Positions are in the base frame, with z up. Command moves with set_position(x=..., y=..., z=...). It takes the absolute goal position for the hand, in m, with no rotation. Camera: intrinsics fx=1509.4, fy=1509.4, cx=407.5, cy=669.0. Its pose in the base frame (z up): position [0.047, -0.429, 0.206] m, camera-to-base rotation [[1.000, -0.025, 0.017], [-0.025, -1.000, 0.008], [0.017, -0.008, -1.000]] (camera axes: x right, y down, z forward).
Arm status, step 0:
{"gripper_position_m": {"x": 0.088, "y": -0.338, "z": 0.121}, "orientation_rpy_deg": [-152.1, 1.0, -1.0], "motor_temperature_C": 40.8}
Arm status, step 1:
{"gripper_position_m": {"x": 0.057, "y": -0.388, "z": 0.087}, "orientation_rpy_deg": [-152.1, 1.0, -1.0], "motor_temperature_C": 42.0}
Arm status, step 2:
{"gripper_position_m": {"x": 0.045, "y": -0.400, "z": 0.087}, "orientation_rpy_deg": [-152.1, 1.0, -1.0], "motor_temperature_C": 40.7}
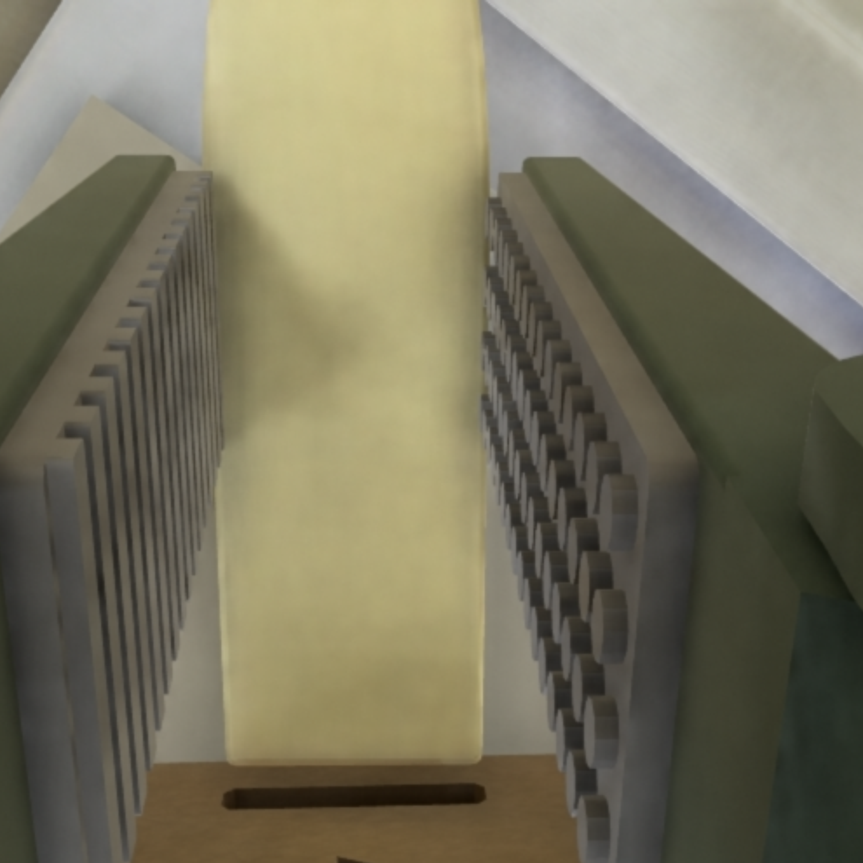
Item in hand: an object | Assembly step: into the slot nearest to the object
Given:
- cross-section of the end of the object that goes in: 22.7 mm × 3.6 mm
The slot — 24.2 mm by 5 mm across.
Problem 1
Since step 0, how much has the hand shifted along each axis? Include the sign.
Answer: {"x": -0.043, "y": -0.062, "z": -0.034}
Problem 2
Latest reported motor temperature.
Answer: 40.7 C
